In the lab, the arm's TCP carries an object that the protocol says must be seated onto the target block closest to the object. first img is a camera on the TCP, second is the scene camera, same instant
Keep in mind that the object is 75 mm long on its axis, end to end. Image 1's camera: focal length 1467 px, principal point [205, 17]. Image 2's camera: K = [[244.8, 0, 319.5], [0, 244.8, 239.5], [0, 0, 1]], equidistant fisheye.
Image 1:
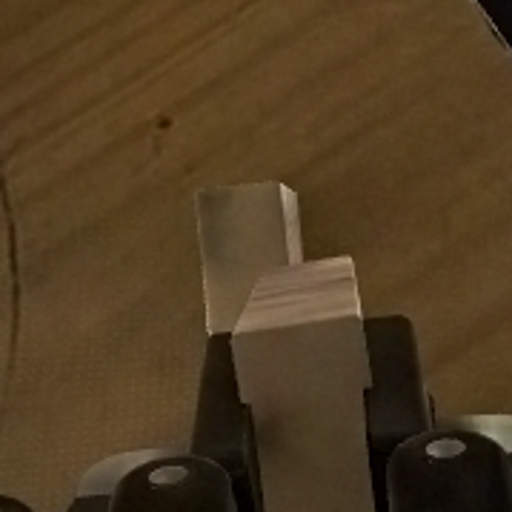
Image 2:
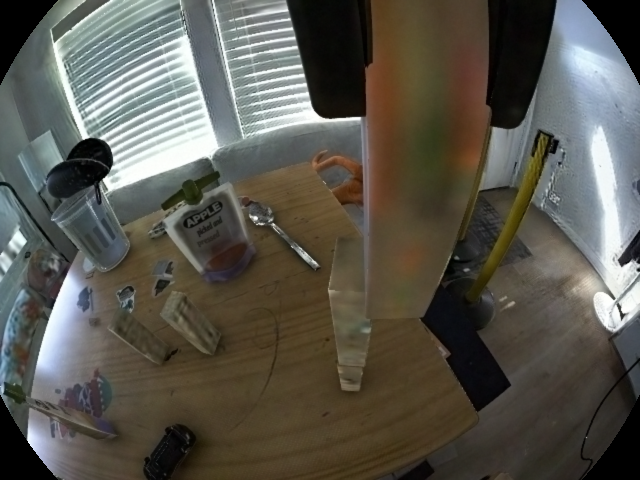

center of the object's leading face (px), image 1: [319, 338]
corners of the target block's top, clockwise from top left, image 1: [192, 189], [280, 180], [296, 329], [208, 337]
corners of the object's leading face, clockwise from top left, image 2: [363, 245], [411, 244], [424, 318], [364, 320]
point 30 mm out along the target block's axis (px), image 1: [231, 267]
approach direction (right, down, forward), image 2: [0.12, 0.72, 0.68]
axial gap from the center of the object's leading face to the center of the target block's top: 8.8 mm
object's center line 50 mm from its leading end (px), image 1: [318, 391]
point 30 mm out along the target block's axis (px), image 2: [351, 184]
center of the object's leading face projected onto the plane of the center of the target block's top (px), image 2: [388, 296]
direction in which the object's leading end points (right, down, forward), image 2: [0.12, 0.70, 0.71]
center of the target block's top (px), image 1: [244, 258]

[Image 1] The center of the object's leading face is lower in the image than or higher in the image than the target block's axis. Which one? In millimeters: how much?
lower, 12.4 mm

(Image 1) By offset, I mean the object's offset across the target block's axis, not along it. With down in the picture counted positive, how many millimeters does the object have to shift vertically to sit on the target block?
-12.4 mm
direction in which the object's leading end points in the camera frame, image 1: [0.08, 0.08, 0.99]

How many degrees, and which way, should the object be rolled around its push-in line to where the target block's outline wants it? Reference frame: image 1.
3.4° clockwise.

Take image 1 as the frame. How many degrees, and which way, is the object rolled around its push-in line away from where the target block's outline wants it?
3.4° counterclockwise.
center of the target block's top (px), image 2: [354, 261]

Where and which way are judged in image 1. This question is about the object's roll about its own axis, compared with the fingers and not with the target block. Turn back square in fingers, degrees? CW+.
+3.1°

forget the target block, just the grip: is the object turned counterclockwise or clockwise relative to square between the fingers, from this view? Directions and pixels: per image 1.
counterclockwise

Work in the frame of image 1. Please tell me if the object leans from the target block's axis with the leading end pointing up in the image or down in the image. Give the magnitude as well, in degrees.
up, 2.2 degrees

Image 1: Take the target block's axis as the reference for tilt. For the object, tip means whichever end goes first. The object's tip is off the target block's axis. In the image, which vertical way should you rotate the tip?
Down
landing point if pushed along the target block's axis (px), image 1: [319, 333]
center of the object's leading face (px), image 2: [391, 278]

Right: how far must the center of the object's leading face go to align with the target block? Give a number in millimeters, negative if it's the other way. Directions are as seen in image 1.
-12.7

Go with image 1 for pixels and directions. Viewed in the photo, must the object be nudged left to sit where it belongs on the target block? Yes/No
Yes

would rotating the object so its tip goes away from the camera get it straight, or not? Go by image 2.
no

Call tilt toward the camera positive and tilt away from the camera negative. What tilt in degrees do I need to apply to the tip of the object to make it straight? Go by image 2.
+2.2°
